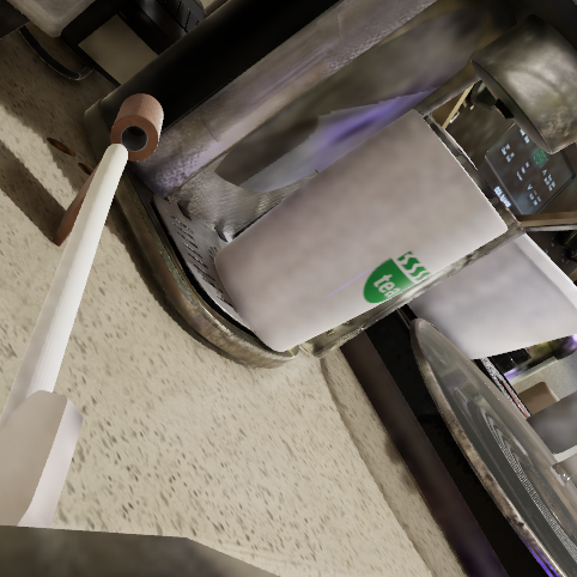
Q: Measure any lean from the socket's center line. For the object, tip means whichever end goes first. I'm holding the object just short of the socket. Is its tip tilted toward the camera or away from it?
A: Toward the camera.

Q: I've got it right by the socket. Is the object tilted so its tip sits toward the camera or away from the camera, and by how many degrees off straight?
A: Tip toward the camera, 3°

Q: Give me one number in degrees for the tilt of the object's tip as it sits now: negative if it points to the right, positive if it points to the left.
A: -3°

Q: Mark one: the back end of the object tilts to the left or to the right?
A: left

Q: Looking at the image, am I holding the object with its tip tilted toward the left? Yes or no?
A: No

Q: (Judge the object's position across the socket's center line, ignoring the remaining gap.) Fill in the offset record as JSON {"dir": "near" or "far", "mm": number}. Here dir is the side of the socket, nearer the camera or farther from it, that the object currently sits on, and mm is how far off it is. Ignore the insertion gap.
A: {"dir": "far", "mm": 4.3}

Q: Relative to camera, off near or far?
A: Far

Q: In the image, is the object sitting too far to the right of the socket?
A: No

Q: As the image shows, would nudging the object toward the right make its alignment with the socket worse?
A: No

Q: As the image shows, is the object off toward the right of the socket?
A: No
